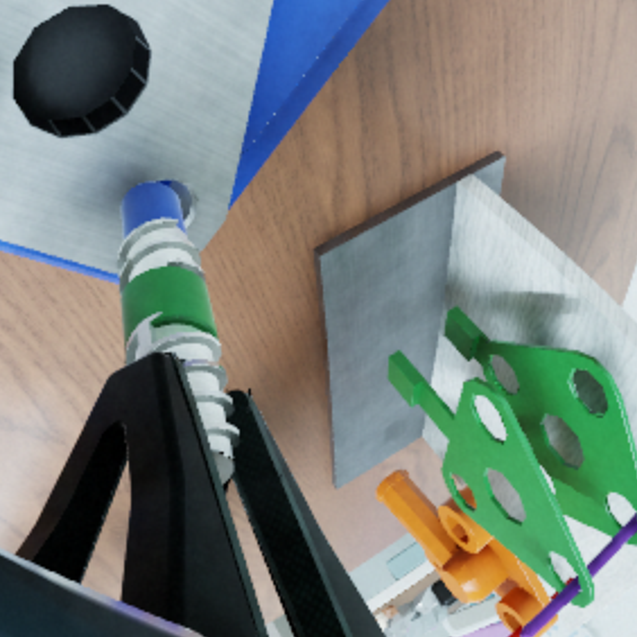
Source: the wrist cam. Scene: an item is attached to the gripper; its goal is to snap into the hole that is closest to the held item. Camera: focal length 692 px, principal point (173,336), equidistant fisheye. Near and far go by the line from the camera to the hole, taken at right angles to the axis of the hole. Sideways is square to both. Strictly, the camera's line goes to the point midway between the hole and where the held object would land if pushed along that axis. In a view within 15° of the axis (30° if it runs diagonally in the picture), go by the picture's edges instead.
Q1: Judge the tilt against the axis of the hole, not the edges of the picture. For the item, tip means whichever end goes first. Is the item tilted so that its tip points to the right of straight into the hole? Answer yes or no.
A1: yes

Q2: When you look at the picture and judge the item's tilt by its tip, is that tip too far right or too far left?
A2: The tip is too far right.

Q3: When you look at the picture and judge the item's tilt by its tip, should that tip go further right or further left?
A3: The tip should go further left.

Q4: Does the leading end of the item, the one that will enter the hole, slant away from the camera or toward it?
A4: away

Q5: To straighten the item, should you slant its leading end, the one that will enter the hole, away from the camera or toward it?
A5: toward

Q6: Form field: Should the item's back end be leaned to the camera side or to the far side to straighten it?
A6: The back end should be leaned 10° to the far side.

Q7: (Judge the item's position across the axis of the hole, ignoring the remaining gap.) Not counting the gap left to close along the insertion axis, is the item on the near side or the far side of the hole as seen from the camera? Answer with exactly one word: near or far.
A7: near
